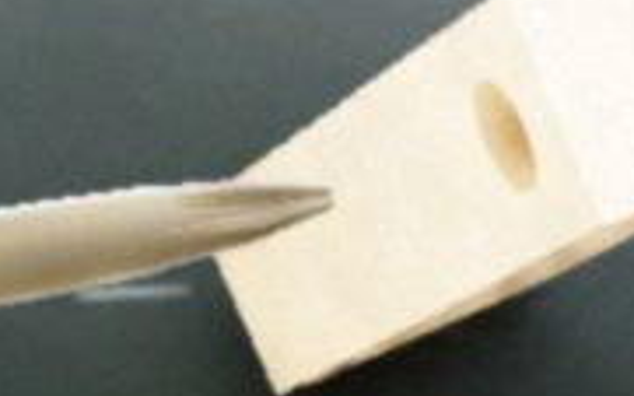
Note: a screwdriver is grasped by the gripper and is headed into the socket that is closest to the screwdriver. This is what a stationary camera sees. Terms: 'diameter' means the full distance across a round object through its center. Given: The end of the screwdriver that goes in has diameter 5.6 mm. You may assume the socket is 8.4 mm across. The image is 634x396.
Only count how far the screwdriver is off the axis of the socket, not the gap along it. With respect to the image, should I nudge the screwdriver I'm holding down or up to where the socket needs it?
down
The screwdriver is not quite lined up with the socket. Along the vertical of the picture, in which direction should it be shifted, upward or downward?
Downward
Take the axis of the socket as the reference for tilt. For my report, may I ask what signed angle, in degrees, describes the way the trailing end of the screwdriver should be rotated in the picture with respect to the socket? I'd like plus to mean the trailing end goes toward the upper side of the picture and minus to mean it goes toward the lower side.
-12°
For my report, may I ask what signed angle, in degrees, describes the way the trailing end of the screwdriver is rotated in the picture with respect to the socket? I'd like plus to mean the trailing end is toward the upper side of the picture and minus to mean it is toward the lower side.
+12°
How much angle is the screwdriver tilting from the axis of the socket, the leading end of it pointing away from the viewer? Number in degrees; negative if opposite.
+2
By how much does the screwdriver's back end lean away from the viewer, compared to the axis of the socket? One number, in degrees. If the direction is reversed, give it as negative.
-2
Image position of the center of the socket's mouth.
(505, 136)
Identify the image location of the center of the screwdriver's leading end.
(332, 196)
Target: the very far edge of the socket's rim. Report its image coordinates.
(485, 145)
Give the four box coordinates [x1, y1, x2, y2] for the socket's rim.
[473, 78, 536, 194]
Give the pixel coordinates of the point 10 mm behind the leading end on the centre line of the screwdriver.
(189, 222)
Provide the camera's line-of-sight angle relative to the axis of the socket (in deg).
70
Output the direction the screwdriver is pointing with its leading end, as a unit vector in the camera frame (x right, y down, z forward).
[0.88, -0.17, 0.44]
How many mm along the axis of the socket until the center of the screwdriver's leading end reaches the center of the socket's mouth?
12.7 mm
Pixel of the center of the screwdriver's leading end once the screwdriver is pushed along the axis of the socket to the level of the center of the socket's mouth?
(499, 126)
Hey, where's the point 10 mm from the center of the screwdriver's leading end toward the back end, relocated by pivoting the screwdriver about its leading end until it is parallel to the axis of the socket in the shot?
(197, 253)
